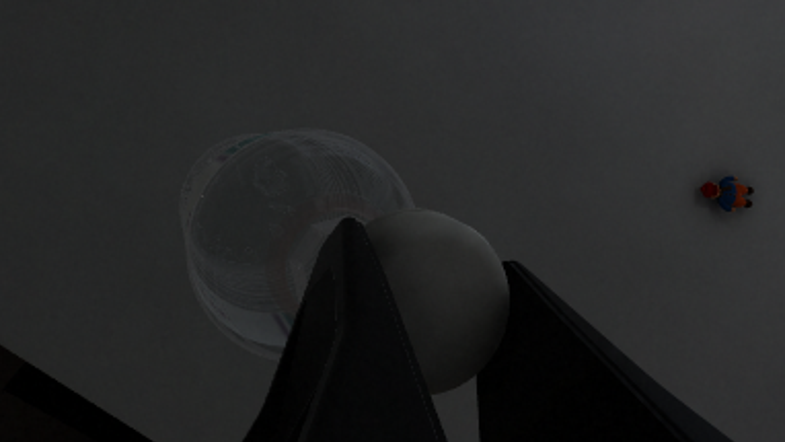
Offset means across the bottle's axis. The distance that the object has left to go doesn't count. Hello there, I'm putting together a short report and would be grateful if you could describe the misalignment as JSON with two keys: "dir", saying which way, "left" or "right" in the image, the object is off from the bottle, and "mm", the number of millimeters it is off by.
{"dir": "right", "mm": 2}
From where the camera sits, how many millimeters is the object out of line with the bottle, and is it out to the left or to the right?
2 mm, to the right
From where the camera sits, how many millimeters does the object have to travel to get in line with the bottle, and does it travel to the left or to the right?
2 mm, to the left
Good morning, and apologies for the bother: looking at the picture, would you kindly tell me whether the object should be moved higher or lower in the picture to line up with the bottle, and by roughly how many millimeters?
Lower, by 3 mm
